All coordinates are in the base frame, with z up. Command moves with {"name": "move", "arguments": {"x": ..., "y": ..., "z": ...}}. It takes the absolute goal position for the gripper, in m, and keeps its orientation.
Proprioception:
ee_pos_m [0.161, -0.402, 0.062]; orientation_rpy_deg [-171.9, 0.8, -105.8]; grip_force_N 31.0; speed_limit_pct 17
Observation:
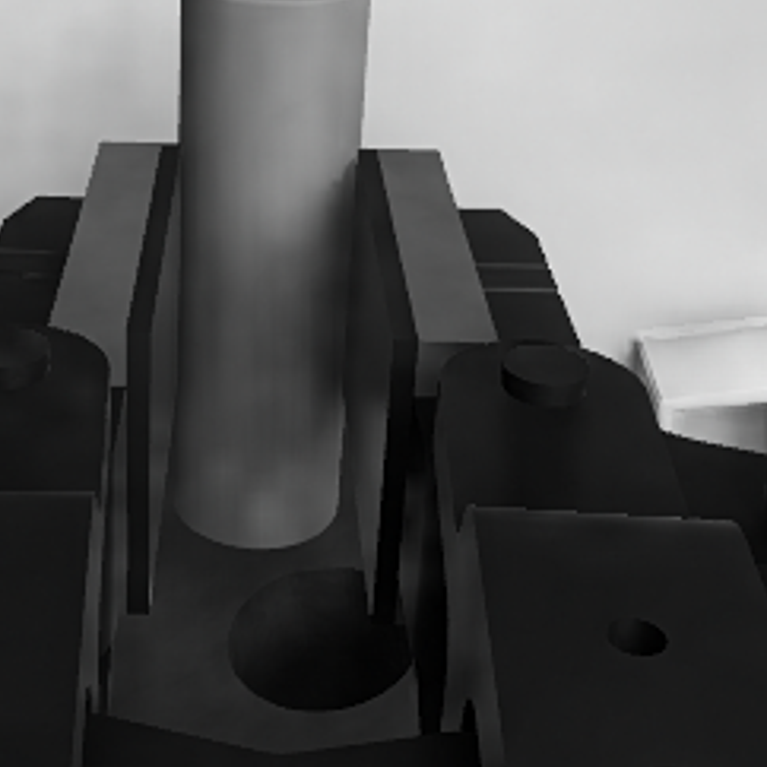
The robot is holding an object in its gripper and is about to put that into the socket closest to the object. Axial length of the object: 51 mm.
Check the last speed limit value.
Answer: 17%
